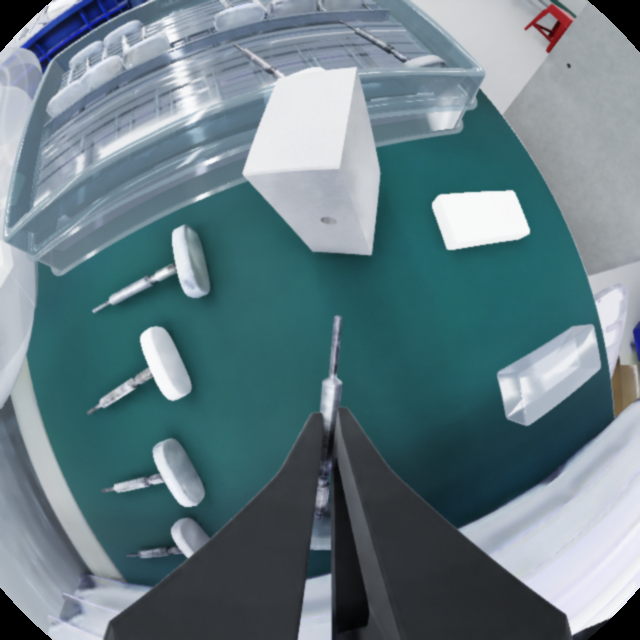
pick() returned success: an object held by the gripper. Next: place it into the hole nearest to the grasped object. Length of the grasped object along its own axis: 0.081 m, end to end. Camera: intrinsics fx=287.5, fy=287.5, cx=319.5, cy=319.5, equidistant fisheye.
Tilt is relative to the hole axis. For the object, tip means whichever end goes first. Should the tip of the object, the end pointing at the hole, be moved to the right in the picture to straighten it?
Yes
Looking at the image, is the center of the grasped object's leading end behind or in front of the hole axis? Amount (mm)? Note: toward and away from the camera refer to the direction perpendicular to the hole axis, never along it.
20 mm in front
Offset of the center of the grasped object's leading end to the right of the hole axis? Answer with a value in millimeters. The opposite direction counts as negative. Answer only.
8
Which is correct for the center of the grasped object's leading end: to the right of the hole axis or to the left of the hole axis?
Right
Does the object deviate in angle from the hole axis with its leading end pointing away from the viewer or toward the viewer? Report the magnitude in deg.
11° toward
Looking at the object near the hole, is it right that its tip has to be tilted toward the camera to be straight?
No
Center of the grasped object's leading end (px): (338, 315)
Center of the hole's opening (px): (328, 220)
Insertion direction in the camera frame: [0.16, -0.98, 0.09]
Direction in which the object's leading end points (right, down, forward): [0.08, -0.99, -0.09]
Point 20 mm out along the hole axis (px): (320, 271)
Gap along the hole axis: 37 mm
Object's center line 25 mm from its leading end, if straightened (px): (324, 404)
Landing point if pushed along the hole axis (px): (355, 198)
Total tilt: 11°
